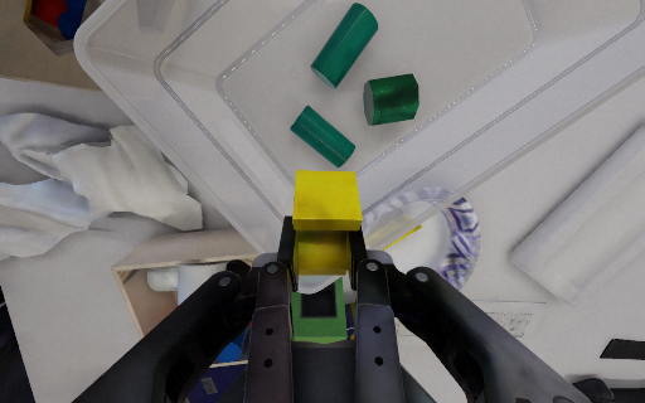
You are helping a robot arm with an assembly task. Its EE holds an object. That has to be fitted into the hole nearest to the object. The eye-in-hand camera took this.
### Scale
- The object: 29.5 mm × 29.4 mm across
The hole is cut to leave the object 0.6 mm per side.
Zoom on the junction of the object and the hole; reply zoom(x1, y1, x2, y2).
zoom(210, 130, 460, 380)
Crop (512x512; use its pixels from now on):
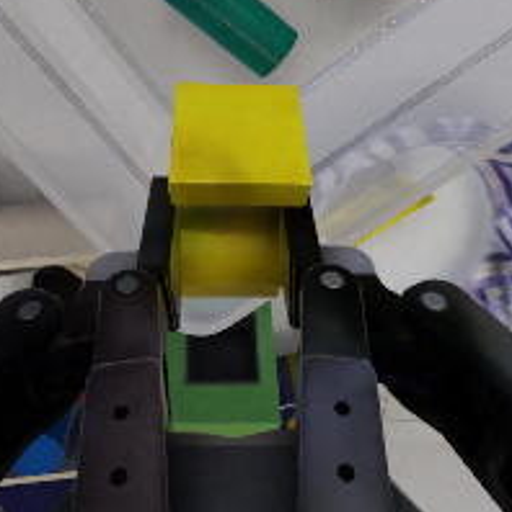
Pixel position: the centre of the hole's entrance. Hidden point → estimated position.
(222, 346)
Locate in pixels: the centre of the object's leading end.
(227, 252)
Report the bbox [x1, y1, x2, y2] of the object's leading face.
[177, 211, 278, 298]
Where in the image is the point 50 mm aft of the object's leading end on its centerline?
(236, 152)
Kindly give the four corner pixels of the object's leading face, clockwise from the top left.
(182, 211), (271, 212), (278, 298), (177, 298)
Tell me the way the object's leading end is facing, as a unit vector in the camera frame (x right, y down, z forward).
[-0.05, 0.63, 0.77]
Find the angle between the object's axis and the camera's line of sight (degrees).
28 degrees
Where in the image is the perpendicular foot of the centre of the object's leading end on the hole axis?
(235, 236)
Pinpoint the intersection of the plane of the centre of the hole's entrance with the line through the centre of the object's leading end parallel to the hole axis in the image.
(216, 359)
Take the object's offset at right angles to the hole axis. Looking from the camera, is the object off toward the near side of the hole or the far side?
Near side
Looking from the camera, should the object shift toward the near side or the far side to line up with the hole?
Far side
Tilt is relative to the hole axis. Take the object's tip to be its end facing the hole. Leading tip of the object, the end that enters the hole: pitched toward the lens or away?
Away
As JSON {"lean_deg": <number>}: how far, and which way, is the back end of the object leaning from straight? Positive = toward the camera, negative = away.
{"lean_deg": 4}
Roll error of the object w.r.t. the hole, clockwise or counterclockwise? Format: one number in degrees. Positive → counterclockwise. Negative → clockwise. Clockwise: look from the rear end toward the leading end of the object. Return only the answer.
0
